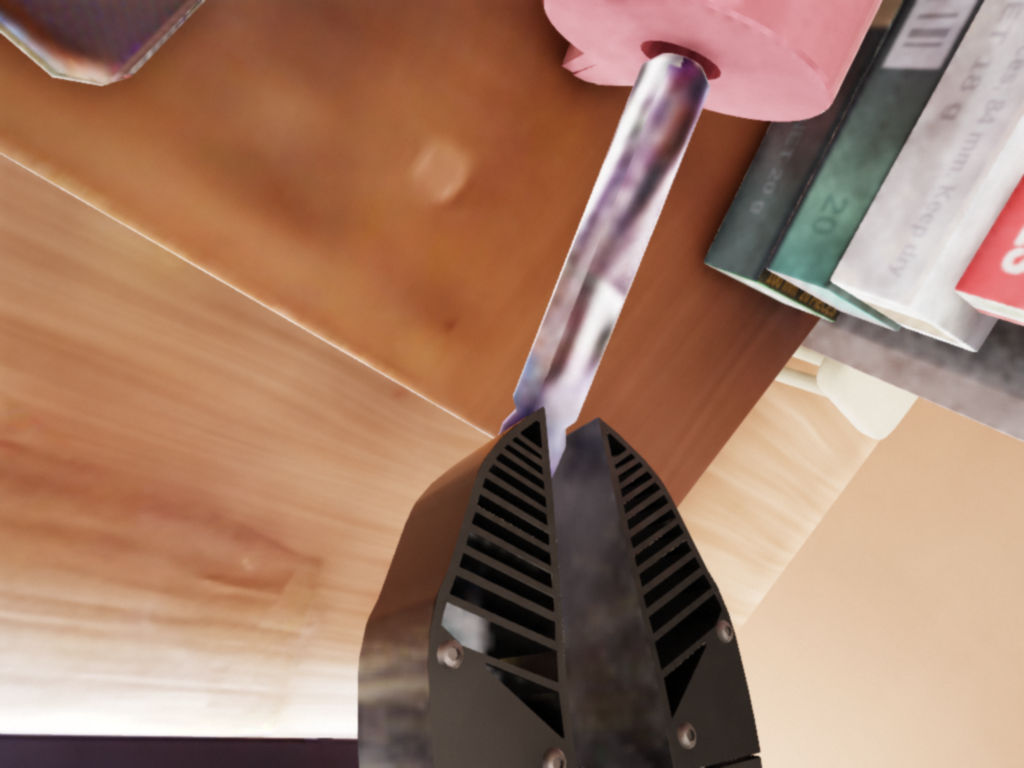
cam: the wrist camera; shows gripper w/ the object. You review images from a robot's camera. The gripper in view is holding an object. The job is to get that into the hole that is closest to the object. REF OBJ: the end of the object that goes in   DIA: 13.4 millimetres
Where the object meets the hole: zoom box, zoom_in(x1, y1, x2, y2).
zoom_in(490, 0, 820, 330)
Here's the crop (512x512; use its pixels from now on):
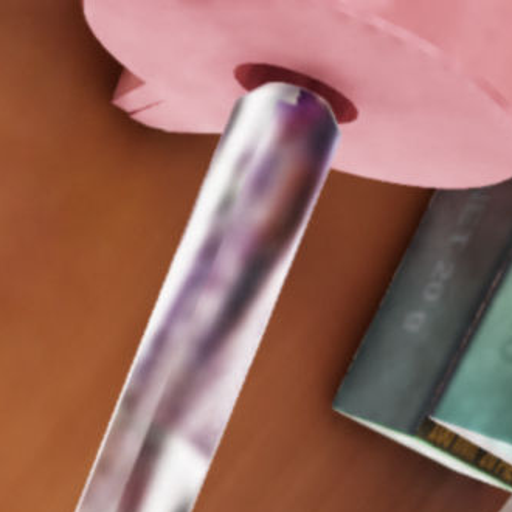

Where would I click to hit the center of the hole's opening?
[295, 94]

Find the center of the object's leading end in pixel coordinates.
[296, 98]

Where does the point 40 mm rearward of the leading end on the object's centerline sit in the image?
[165, 429]

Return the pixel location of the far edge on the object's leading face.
[291, 111]

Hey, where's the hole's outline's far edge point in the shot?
[287, 112]

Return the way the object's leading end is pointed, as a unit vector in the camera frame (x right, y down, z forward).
[0.34, -0.91, -0.25]

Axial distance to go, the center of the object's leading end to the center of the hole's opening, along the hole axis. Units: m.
0.002 m

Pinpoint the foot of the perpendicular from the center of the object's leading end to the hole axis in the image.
[288, 109]

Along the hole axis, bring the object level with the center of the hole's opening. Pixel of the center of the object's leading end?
[303, 81]

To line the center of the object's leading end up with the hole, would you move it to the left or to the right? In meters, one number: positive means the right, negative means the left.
0.000

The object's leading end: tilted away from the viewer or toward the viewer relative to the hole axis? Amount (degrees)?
0°

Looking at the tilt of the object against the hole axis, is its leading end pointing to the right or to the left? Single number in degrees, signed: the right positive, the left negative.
-1

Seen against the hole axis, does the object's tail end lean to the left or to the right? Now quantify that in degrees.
Right, 1°

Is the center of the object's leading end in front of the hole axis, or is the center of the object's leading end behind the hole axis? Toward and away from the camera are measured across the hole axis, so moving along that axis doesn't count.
In front

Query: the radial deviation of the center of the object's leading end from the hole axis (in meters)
0.005 m
